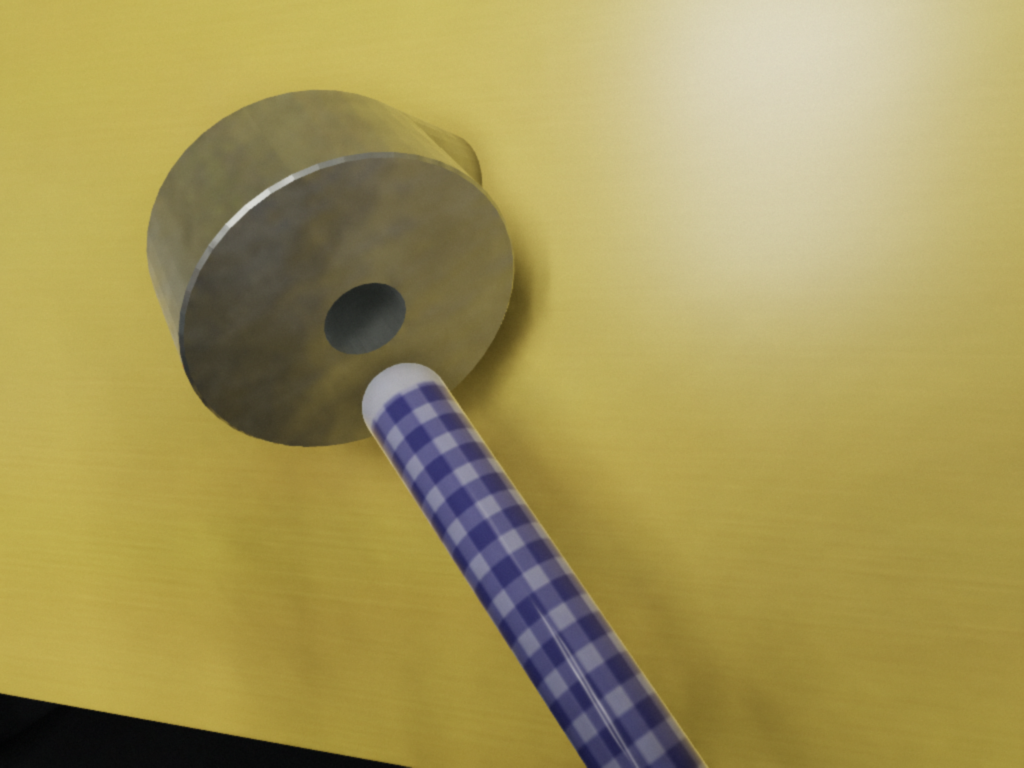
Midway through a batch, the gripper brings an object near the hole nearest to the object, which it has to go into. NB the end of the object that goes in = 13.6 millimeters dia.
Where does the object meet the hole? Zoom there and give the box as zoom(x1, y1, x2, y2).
zoom(210, 240, 580, 610)
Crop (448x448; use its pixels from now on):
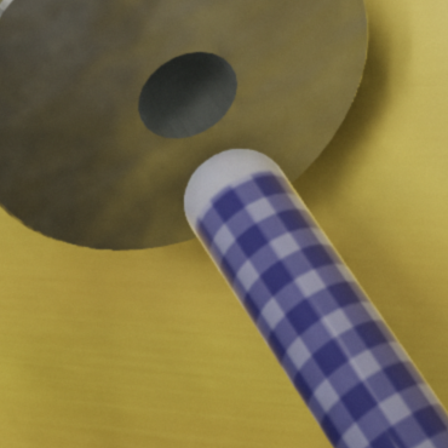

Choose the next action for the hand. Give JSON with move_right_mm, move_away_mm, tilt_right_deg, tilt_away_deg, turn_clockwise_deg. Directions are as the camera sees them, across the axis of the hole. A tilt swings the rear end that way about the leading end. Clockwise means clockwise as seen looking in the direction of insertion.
{"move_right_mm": 2.1, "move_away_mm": -1.9, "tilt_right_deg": 0, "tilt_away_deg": -9, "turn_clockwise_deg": 0}

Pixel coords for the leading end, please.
[215, 166]

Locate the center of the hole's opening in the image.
[189, 96]

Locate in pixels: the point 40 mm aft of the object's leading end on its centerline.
[378, 417]

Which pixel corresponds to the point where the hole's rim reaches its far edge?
[209, 128]

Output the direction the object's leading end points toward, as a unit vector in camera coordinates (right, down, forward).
[-0.53, -0.70, 0.48]

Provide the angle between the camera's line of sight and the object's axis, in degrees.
56 degrees

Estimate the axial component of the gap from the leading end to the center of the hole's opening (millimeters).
12.2 mm

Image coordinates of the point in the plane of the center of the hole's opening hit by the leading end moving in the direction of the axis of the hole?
[181, 113]

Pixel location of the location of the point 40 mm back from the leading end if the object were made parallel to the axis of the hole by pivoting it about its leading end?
[366, 399]

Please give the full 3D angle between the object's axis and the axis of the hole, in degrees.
9 degrees
